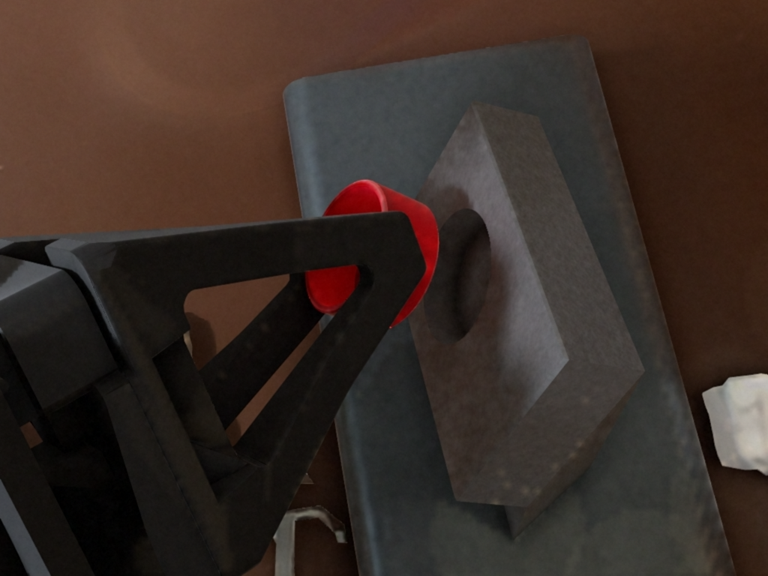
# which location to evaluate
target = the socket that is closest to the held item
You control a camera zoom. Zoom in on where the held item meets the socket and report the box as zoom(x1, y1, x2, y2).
zoom(350, 160, 570, 380)
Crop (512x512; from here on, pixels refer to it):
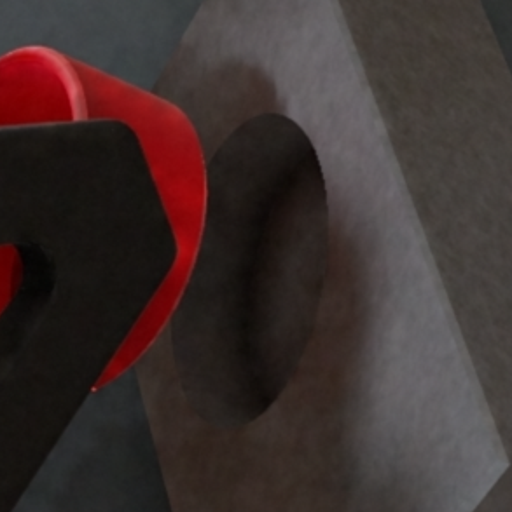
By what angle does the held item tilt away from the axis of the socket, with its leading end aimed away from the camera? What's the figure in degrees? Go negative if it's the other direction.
+8
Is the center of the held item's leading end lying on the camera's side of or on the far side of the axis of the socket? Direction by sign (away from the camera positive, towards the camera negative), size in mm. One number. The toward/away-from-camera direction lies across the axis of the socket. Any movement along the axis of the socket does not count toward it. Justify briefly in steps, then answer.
Leading end at [113, 247], socket at [245, 270]
Gap along the axis ≈ 12.4 mm
Pushed straight in, it lands at [224, 267]
Its miss has a component of 21.6 px away from the camera
Scale that way ≈ 4.68 px/mm
Offset = 21.6 / 4.68 = 4.6 mm
Answer: +4.6
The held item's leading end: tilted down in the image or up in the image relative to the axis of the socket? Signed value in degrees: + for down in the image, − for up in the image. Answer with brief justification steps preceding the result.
Leading end at [113, 247]
10 mm back along its center line: [31, 216]
If it were straight, that would be at [20, 231]
The difference has a component of 16.5 px up in the image
At about 10.36 px/mm, that's 16.5 / 10.36 = 1.6 mm
Its tail end leans asin(1.6 / 10) = 9° that way, so its leading end points down in the image
Answer: +9
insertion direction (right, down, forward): [0.90, 0.15, 0.41]
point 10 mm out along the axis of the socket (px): [155, 254]
